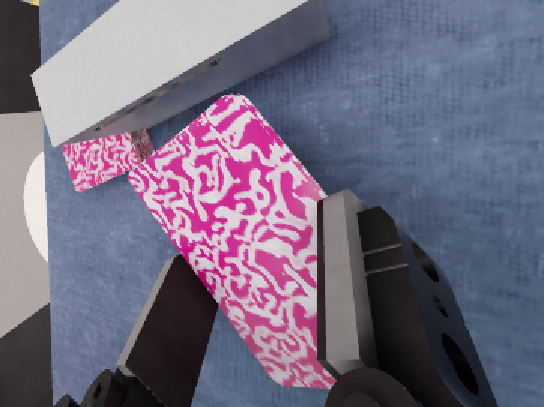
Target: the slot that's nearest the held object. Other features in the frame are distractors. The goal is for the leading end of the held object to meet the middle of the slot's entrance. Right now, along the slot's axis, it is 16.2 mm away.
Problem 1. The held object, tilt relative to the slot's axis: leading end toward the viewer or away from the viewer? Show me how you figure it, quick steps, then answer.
If it were straight, the held object would be seen about 86° from end-on
It's seen about 90° from end-on
Its back end leans 90 - 86 = 4° away from the viewer, so its leading end points toward the viewer
Final answer: Toward
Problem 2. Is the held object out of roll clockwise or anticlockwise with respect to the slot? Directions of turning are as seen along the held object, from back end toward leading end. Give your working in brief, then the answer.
Across its leading end, its midline runs from (128, 172) to (230, 89)
Matched to the slot, that would run from (120, 178) to (236, 84)
So it's rolled about 11° anticlockwise
Final answer: Anticlockwise
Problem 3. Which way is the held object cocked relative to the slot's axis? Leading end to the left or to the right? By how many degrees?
17° left
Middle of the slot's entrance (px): (149, 99)
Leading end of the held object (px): (170, 137)
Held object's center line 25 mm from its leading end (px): (220, 200)
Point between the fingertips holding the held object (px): (259, 259)
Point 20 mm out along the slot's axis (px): (170, 151)
